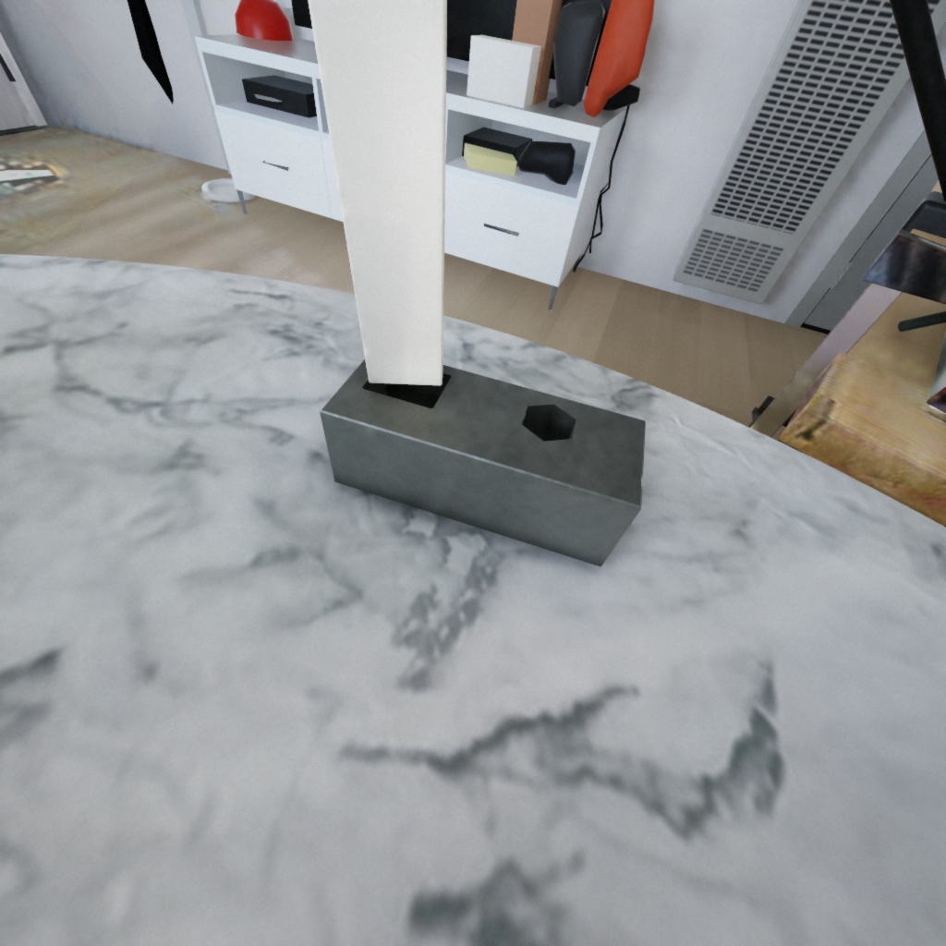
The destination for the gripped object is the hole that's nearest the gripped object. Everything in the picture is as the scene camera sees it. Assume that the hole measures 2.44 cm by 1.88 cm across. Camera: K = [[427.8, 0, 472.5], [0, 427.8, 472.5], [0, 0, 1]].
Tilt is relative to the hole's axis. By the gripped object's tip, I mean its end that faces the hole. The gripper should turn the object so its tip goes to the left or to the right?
So the tip goes to the left.

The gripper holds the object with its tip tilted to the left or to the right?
The tip is tilted to the right.

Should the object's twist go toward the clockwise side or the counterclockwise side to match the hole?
clockwise

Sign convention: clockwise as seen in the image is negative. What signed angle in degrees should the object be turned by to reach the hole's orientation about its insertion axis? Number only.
-18.5

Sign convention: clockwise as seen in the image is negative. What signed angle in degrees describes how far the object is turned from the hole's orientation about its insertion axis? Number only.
18.5

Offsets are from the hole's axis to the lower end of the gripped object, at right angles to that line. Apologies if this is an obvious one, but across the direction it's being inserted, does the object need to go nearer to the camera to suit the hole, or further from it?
nearer

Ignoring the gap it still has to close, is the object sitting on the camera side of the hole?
No

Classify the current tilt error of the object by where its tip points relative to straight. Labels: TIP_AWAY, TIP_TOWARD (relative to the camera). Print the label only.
TIP_AWAY

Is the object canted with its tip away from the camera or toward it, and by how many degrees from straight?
Tip away from the camera, 1.5°
